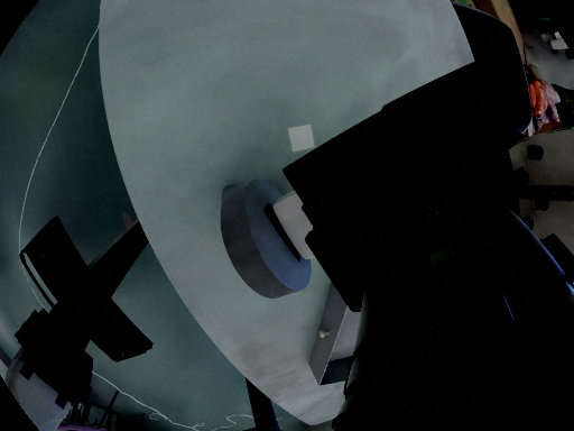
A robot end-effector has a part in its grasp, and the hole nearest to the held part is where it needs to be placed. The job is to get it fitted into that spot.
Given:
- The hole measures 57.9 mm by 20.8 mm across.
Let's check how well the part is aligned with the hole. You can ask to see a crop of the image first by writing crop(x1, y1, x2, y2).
crop(220, 180, 340, 300)
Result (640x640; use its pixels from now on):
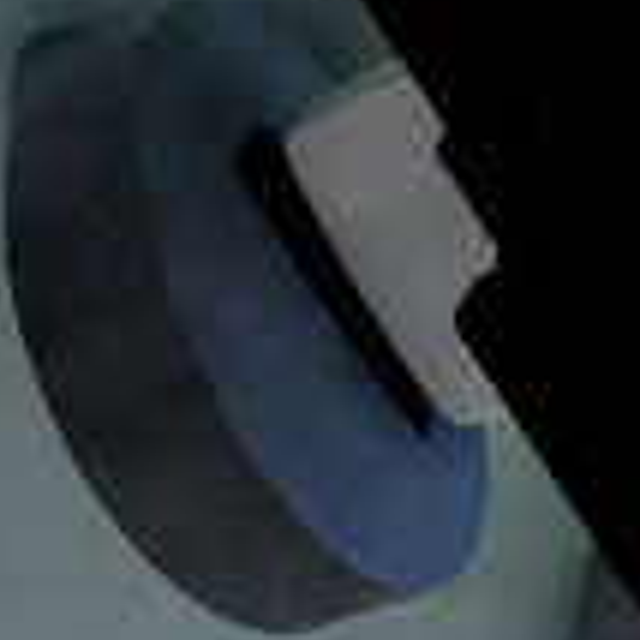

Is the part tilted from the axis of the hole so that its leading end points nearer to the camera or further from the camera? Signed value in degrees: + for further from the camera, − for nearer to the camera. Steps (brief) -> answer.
If it were straight, the part would be seen about 69° from end-on
It's seen about 68° from end-on
Its back end leans 69 - 68 = 1° nearer to the camera, so its leading end points further from the camera
Final answer: 1

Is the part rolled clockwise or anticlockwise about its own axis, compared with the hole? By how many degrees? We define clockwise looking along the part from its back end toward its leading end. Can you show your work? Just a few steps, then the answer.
Across its leading end, its midline runs from (289, 136) to (445, 397)
Matched to the hole, that would run from (282, 146) to (448, 383)
So it's rolled about 9° clockwise
Final answer: clockwise, 9 degrees

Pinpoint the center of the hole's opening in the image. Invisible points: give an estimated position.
(342, 281)

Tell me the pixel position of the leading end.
(369, 271)

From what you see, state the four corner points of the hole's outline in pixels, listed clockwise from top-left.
(257, 110), (434, 371), (425, 447), (229, 170)

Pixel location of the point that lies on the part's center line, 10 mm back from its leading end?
(423, 247)

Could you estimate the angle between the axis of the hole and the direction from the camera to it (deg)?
68 degrees

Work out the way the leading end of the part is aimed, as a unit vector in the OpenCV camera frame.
[-0.84, 0.41, 0.36]

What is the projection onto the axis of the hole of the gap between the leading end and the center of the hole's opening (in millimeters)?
4.3 mm
